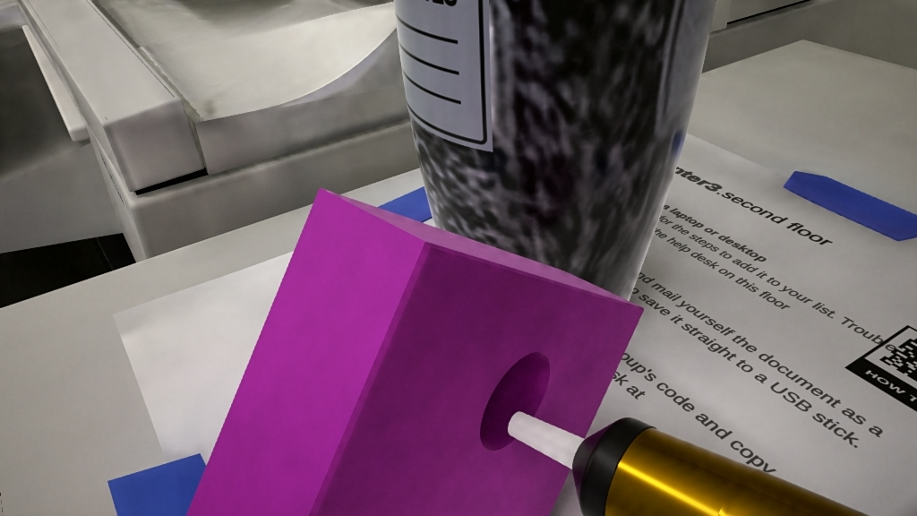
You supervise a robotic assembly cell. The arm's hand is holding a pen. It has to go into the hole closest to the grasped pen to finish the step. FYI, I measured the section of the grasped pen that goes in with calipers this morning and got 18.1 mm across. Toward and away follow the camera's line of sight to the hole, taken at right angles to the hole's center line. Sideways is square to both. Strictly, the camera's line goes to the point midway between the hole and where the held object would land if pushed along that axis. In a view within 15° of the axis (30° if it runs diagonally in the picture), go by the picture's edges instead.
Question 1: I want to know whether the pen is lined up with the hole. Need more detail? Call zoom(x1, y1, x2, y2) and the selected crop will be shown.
zoom(400, 136, 780, 516)
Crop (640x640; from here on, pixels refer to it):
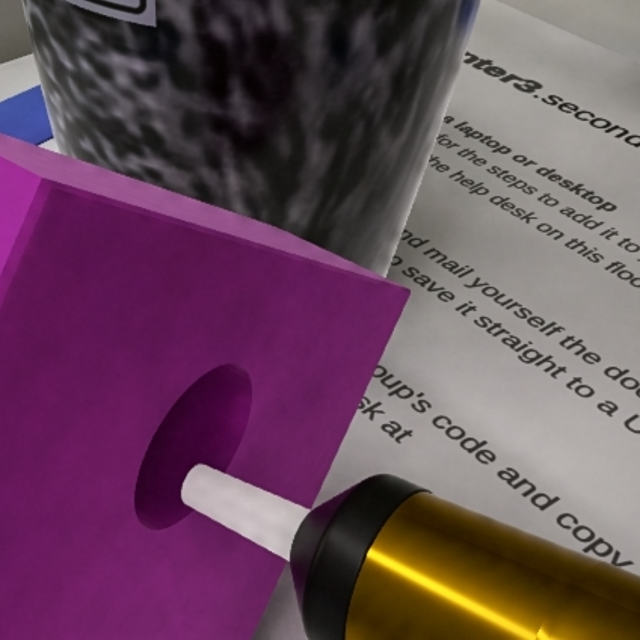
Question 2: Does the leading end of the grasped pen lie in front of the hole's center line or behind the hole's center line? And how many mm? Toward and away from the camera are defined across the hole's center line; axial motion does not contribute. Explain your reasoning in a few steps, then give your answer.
Leading end at [194, 484], hole at [196, 447]
Gap along the axis ≈ 3.1 mm
Pushed straight in, it lands at [173, 470]
Its miss has a component of 7.2 px toward the viewer
Scale that way ≈ 3.78 px/mm
Offset = 7.2 / 3.78 = 1.9 mm
So: In front, 1.9 mm
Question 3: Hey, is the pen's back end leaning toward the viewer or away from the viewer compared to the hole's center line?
Toward
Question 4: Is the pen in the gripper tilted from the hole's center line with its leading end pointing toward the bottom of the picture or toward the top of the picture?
Down
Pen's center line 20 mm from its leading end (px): [350, 560]
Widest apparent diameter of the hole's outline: 187 px
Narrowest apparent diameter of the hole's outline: 80 px
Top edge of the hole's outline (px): [244, 368]
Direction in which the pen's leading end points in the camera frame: [-0.73, -0.23, 0.64]
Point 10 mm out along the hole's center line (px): [266, 492]
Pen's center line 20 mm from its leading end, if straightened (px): [347, 584]
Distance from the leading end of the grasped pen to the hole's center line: 4.0 mm
